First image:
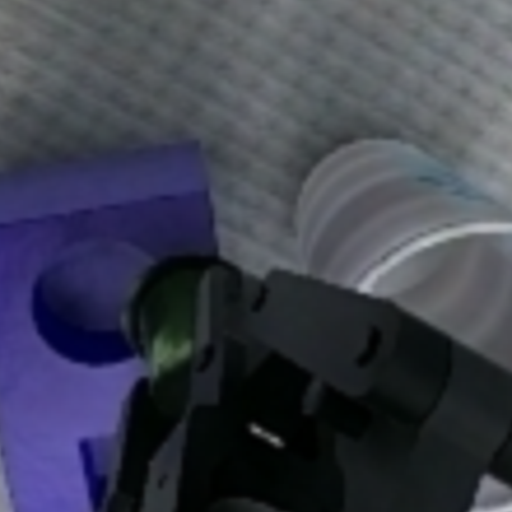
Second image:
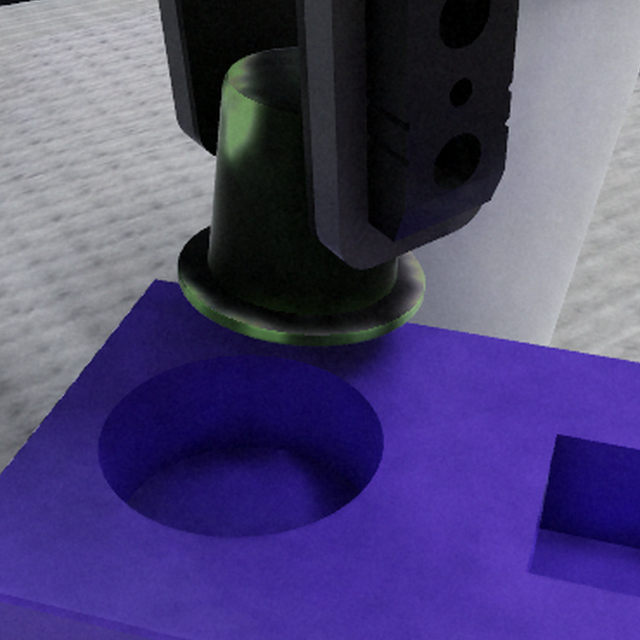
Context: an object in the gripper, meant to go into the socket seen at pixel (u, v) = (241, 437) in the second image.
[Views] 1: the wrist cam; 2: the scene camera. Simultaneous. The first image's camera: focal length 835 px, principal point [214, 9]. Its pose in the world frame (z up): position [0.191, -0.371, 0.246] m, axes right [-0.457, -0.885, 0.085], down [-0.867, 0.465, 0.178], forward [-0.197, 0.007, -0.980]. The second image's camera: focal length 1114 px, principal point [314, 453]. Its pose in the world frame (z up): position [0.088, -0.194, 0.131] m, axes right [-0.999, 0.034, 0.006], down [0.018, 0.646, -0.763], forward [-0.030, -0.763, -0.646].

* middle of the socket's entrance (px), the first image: [100, 303]
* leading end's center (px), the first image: [189, 310]
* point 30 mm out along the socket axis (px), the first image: [94, 371]
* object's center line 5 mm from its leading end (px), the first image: [191, 322]
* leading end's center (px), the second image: [301, 279]
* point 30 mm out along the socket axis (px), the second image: [231, 231]
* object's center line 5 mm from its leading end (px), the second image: [304, 247]
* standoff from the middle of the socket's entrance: 10.3 mm
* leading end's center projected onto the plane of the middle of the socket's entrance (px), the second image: [301, 340]
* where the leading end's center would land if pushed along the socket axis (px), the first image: [187, 290]

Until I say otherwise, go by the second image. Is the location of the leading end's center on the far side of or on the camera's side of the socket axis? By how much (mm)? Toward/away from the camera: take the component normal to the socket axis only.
far side, 21.8 mm

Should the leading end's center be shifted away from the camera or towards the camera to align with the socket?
towards

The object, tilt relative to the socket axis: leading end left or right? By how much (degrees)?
left, 5°
